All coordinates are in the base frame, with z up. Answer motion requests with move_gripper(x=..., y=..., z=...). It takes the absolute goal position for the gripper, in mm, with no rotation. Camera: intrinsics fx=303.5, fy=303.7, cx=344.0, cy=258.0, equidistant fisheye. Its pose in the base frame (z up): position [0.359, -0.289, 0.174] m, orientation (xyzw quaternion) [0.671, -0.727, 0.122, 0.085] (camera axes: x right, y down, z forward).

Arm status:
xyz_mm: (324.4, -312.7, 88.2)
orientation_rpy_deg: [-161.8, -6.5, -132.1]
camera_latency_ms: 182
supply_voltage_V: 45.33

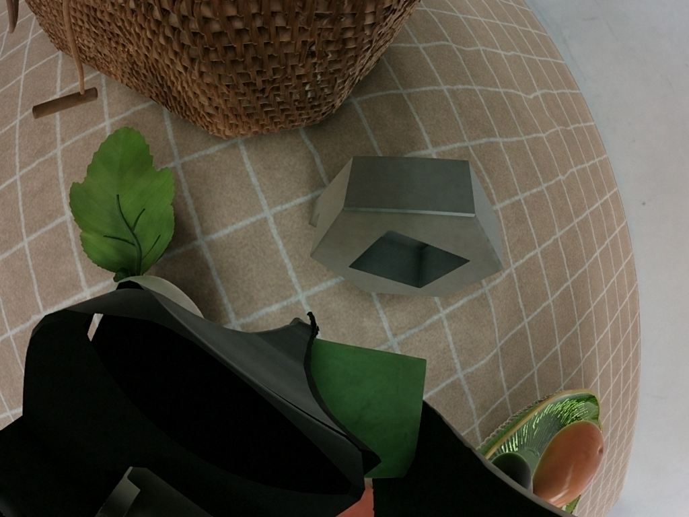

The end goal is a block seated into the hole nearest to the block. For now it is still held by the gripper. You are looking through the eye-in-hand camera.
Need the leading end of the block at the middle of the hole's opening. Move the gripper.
move_gripper(x=349.3, y=-346.3, z=67.3)
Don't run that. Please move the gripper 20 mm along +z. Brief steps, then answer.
Now at (324.4, -312.7, 88.2)
Move by (0.0, 0.0, 20.0)
x: 324.4 + 0.0 = 324.4
y: -312.7 + 0.0 = -312.7
z: 88.2 + 20.0 = 108.2
Answer: move_gripper(x=324.4, y=-312.7, z=108.2)
